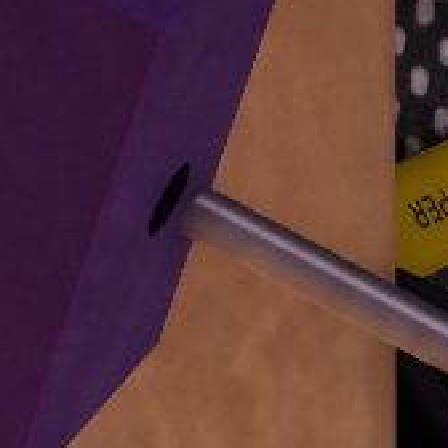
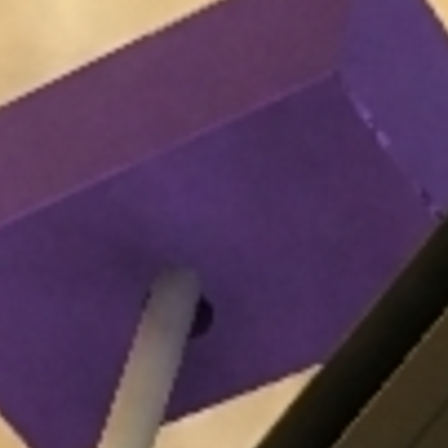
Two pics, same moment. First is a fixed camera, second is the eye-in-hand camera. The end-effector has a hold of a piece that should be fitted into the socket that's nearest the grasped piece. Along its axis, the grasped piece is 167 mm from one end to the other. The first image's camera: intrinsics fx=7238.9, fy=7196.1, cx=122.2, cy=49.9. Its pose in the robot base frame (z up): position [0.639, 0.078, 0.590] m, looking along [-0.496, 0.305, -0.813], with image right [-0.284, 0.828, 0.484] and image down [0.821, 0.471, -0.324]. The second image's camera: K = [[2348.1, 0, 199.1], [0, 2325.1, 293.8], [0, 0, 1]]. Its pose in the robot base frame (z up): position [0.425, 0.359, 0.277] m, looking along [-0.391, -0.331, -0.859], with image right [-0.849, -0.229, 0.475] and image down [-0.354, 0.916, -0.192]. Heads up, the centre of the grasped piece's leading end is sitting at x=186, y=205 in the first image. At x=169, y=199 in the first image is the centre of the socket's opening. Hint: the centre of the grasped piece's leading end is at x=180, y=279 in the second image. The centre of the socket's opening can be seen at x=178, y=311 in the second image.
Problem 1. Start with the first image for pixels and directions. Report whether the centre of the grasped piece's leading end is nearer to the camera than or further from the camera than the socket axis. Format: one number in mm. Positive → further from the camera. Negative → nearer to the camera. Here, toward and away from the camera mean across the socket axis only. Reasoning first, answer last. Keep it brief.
The first image: leading end at x=186, y=205, socket at x=169, y=199
The second image: leading end at x=180, y=279, socket at x=178, y=311
Let g be the gap along the axis, d the offset away from the first image's camera, and s the offset downward in the first image
s ≈ -0.2 mm
In the first image it looks 1.6 mm out along the axis: 0.98 g + 0.2 d = 1.6
In the second image it looks -3.2 mm out along the axis: 0.65 g + 0.75 d + 0.11 s = -3.2
Solving: g = 3.0 mm, d = -6.9 mm
=> -6.9

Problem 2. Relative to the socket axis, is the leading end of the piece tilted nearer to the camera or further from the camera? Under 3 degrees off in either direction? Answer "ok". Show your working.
Leading end at x=186, y=205
20 mm back along its center line: x=386, y=309
If it were straight, that would be at x=386, y=311
The difference has a component of 1.0 px nearer to the camera
At about 1.98 px/mm, that's 1.0 / 1.98 = 0.5 mm
Its rear end leans asin(0.5 / 20) = 1° that way, so its leading end points further from the camera
=> ok
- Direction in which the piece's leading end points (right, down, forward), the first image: [-0.86, -0.45, 0.24]
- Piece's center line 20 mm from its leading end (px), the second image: x=140, y=407
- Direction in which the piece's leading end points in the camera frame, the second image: [0.18, -0.60, 0.78]
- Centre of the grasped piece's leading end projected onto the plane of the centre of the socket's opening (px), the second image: x=186, y=261
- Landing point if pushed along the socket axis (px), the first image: x=156, y=189
